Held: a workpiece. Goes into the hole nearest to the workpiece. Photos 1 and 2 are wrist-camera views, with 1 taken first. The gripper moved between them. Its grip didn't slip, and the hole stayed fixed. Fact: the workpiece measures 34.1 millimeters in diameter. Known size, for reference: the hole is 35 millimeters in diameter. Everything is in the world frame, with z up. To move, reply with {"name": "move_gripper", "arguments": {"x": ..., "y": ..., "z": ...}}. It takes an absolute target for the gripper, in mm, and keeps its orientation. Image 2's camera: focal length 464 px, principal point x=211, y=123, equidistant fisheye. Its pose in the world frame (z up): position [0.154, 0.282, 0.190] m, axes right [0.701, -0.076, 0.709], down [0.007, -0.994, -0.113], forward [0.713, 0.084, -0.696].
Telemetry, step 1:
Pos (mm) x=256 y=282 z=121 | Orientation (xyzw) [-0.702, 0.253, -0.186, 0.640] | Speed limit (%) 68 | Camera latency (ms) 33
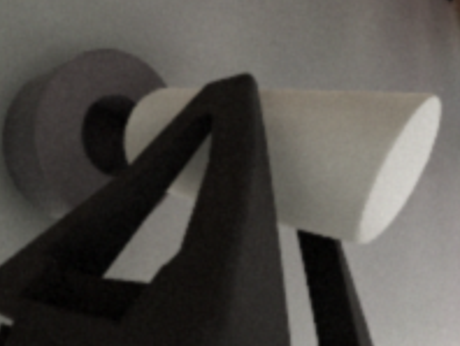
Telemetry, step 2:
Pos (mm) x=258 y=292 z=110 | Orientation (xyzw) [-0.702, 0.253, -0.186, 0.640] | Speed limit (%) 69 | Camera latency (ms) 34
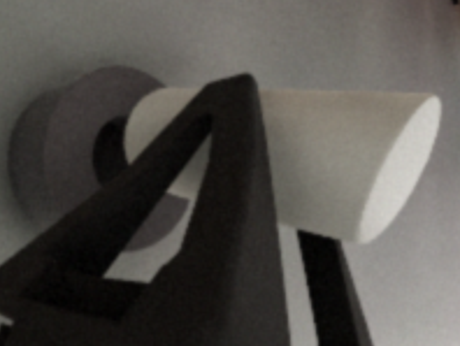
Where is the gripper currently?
x=258 y=292 z=110

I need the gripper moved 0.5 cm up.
{"name": "move_gripper", "arguments": {"x": 258, "y": 292, "z": 115}}

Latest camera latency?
34 ms

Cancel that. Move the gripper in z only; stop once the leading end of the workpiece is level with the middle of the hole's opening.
{"name": "move_gripper", "arguments": {"x": 258, "y": 292, "z": 78}}
